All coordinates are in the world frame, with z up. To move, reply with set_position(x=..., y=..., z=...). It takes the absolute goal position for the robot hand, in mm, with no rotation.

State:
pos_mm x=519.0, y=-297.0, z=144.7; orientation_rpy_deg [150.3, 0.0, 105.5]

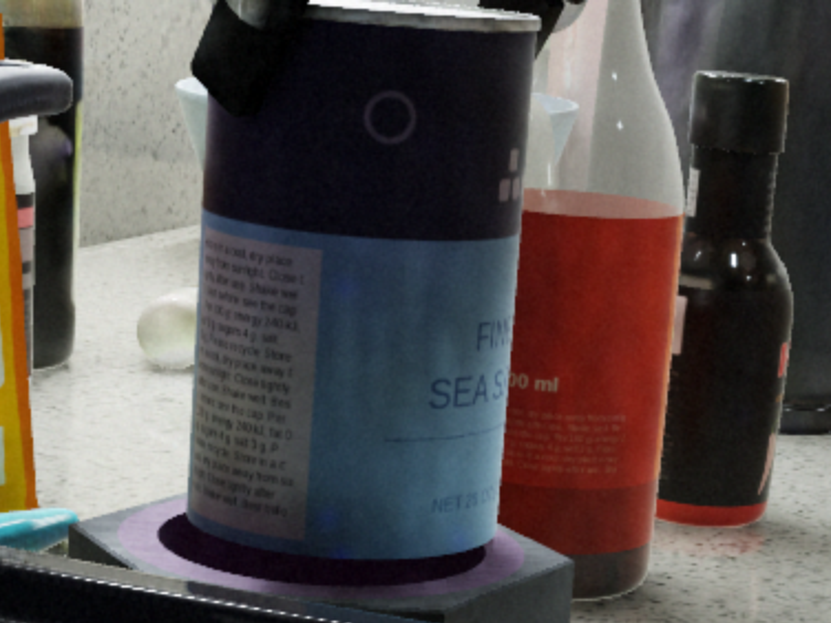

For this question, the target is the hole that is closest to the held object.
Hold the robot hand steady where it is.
set_position(x=519.0, y=-297.0, z=144.7)
